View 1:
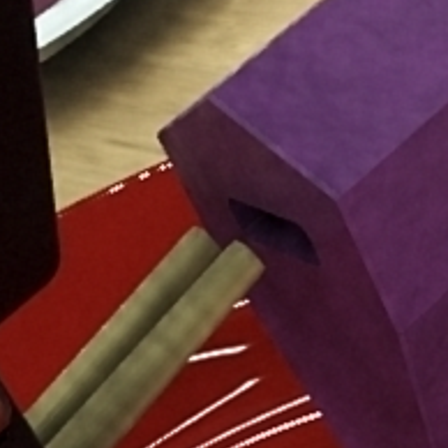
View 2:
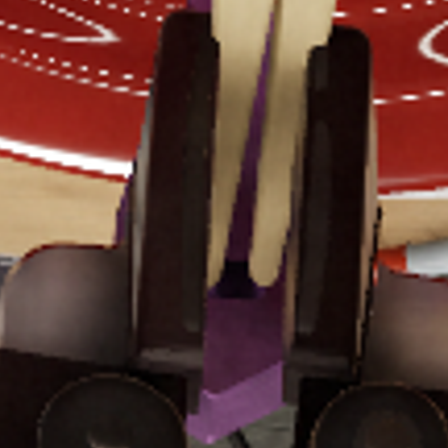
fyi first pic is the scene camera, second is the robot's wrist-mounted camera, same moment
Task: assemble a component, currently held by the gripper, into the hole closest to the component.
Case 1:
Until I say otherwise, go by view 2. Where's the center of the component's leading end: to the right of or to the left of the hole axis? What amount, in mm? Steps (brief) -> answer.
Leading end at [234, 273], hole at [218, 278]
Gap along the axis ≈ 4.2 mm
Pushed straight in, it lands at [233, 283]
Its miss has a component of 15.9 px to the right
Scale that way ≈ 7.21 px/mm
Offset = 15.9 / 7.21 = 2.2 mm
Answer: Right, 2.2 mm

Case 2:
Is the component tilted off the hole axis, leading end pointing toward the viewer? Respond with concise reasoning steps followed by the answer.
Leading end at [234, 273]
30 mm back along its center line: [252, 150]
If it were straight, that would be at [247, 190]
The difference has a component of 41.7 px away from the viewer
At about 7.96 px/mm, that's 41.7 / 7.96 = 5.2 mm
Its back end leans asin(5.2 / 30) = 10° that way, so its leading end points toward the viewer
Answer: Yes

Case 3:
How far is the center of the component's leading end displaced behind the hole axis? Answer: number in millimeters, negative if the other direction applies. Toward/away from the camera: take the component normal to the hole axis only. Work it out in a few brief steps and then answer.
View 2: leading end at [234, 273], hole at [218, 278]
View 1: leading end at [228, 247], hole at [273, 231]
Let g be the gap along the axis, d the offset away from view 2's camera, and s the offset to the right in view 2
s ≈ 2.2 mm
In view 2 it looks 0.9 mm out along the axis: 0.32 g + 0.95 d - 0.02 s = 0.9
In view 1 it looks 4.4 mm out along the axis: 0.93 g + 0.24 d + 0.28 s = 4.4
Solving: g = 4.2 mm, d = -0.4 mm
Answer: -0.4

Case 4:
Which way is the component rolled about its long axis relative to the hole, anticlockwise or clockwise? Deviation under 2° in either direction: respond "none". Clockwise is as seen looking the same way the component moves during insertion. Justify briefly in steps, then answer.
Across its leading end, its midline runs from [192, 275] to [277, 272]
Matched to the hole, that would run from [192, 271] to [277, 276]
So it's rolled about 6° anticlockwise
Answer: Anticlockwise

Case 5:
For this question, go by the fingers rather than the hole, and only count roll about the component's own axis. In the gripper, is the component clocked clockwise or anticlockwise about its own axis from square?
Anticlockwise
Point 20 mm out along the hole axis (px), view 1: [128, 358]
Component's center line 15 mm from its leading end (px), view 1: [131, 359]
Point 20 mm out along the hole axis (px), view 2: [223, 228]
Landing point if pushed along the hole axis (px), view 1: [258, 222]

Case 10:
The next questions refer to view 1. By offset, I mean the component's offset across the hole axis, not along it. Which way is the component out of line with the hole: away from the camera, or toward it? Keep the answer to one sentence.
It is out of line away from the camera.
